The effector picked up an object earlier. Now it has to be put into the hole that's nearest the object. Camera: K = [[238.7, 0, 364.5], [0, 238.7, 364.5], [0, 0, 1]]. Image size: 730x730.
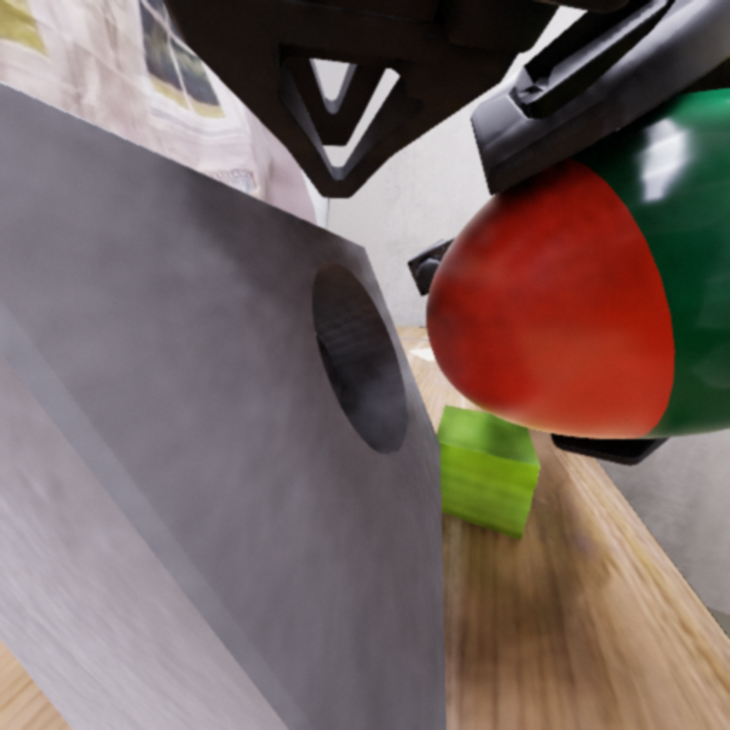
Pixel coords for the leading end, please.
(431, 348)
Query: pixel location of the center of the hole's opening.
(372, 355)
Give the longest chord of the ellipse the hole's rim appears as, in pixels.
203 px
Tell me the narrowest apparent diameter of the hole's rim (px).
72 px
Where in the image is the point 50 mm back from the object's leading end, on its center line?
(680, 267)
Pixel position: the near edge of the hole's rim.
(324, 368)
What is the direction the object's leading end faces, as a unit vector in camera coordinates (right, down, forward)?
[-0.88, 0.30, 0.37]
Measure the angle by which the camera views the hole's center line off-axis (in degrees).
70.8 deg
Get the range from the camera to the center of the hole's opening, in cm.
8.0 cm
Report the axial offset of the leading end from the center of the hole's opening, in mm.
20 mm
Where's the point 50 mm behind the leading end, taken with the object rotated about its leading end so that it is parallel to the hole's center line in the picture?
(681, 268)
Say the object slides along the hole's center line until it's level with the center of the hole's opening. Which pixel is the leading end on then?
(368, 369)
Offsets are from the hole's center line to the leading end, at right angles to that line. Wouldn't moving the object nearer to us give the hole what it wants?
No
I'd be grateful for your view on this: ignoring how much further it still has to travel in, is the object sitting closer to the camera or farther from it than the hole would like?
closer
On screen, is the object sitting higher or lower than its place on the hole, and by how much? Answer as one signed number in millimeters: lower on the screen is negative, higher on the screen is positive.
-4 mm
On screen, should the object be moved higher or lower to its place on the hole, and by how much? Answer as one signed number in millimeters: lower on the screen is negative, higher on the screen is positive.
+4 mm
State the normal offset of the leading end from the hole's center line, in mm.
9 mm
